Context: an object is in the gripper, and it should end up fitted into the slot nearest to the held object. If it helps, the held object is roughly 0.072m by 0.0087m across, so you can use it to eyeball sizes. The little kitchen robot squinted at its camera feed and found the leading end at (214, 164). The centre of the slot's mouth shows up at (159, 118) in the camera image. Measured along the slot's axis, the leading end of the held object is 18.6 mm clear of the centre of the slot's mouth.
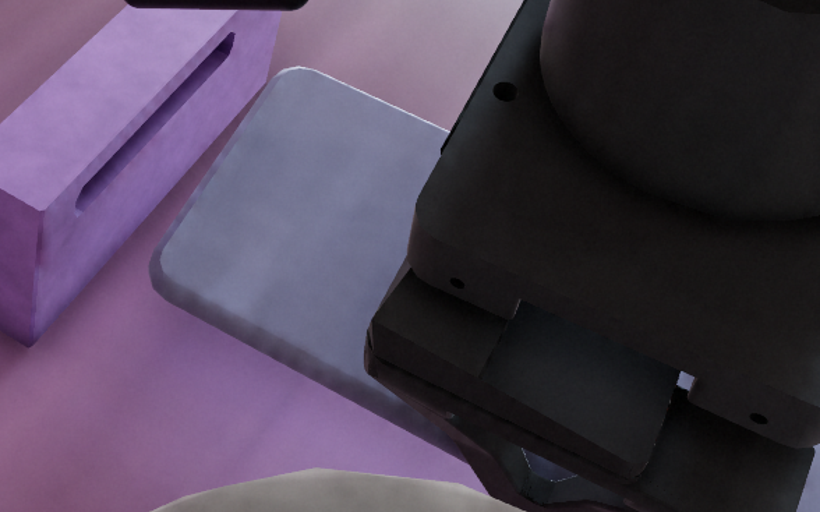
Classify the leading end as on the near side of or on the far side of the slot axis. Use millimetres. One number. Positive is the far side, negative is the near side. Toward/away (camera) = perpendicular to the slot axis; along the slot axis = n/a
-4

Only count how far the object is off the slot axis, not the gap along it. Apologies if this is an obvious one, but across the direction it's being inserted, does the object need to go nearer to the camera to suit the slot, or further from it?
further

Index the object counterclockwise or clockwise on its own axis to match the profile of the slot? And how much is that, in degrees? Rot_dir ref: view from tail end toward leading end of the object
12° clockwise

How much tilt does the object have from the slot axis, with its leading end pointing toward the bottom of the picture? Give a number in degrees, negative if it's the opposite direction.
1

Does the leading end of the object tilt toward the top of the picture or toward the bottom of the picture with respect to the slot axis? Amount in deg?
1° down

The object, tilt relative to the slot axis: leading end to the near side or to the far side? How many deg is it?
1° to the near side

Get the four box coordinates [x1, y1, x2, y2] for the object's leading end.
[143, 62, 280, 275]

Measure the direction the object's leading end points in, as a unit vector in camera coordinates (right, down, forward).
[-0.85, -0.42, 0.33]

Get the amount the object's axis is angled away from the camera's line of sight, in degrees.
76

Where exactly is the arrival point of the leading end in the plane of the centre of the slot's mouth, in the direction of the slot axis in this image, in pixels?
(148, 129)

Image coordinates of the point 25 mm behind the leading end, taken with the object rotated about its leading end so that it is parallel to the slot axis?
(307, 214)

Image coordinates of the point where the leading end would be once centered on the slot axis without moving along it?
(225, 152)
